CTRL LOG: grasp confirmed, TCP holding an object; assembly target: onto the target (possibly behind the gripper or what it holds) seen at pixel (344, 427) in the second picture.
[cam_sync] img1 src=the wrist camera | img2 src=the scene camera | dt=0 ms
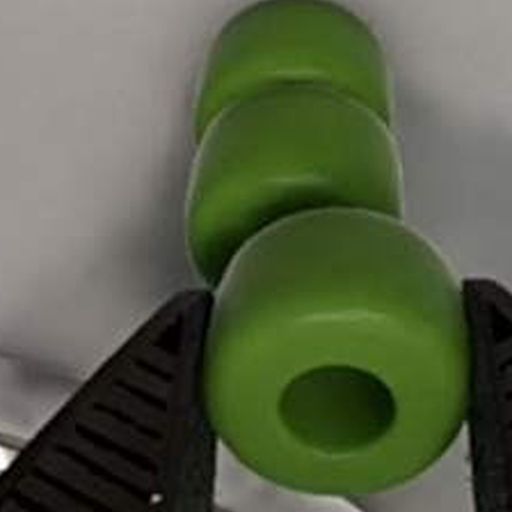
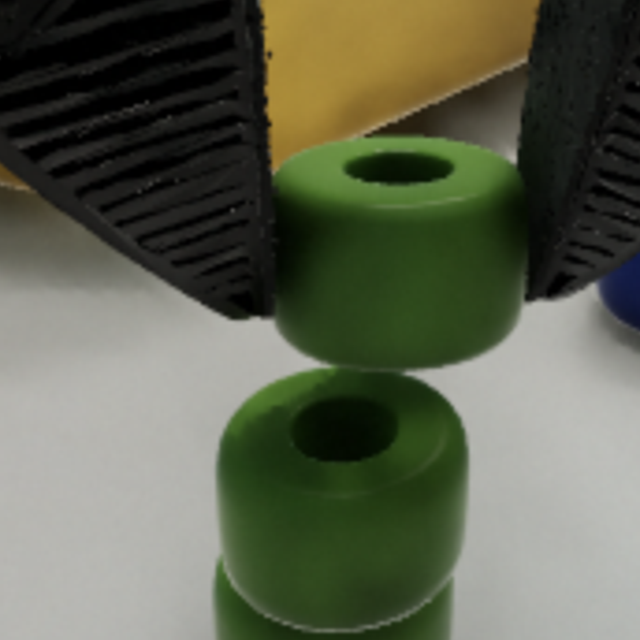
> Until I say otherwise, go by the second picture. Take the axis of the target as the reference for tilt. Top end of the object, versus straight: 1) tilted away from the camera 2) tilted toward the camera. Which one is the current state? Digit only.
1
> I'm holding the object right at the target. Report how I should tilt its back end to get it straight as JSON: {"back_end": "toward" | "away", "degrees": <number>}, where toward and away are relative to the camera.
{"back_end": "toward", "degrees": 12}
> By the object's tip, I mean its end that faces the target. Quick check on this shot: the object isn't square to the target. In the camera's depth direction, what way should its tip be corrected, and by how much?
Away from the camera, 12°
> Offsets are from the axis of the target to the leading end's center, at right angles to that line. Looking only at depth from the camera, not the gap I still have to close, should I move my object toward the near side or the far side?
Toward the near side.
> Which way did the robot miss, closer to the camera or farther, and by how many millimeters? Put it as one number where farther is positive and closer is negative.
+3.9 mm
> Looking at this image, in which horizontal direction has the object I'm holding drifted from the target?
To the right.
